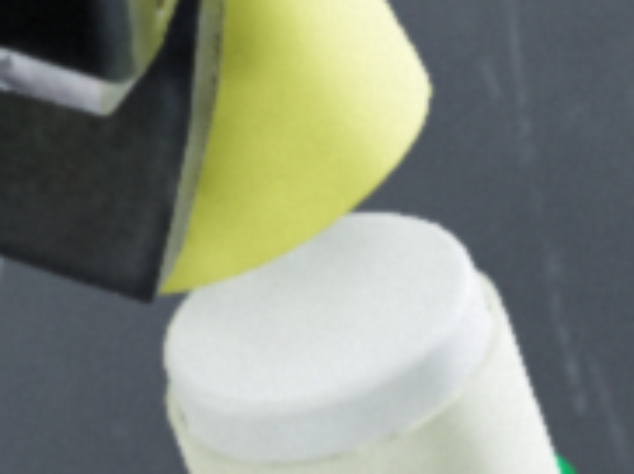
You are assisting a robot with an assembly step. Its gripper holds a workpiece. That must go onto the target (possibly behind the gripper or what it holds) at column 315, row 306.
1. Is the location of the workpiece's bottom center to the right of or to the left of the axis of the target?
left
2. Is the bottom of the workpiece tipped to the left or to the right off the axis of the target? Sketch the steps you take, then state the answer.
Bottom at (254, 167)
10 mm back along its center line: (194, 67)
If it were straight, that would be at (216, 63)
The difference has a component of 21.5 px to the left
At about 13.1 px/mm, that's 21.5 / 13.1 = 1.6 mm
Its back end leans asin(1.6 / 10) = 9° that way, so its bottom points to the right
=> right
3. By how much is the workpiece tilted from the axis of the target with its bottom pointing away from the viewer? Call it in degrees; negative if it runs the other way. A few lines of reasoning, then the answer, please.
Bottom at (254, 167)
10 mm back along its center line: (194, 67)
If it were straight, that would be at (216, 63)
The difference has a component of 5.1 px away from the viewer
At about 6.72 px/mm, that's 5.1 / 6.72 = 0.8 mm
Its back end leans asin(0.8 / 10) = 5° that way, so its bottom points toward the viewer
=> -5
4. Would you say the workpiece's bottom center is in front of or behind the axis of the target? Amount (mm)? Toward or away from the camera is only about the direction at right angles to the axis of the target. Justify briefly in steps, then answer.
Bottom at (254, 167), target at (315, 306)
Gap along the axis ≈ 7.0 mm
Pushed straight on, it lands at (281, 240)
Its miss has a component of 74.4 px away from the viewer
Scale that way ≈ 7.02 px/mm
Offset = 74.4 / 7.02 = 10.6 mm
=> behind, 10.6 mm
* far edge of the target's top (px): (285, 224)
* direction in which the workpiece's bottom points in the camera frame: [0.44, 0.76, 0.48]
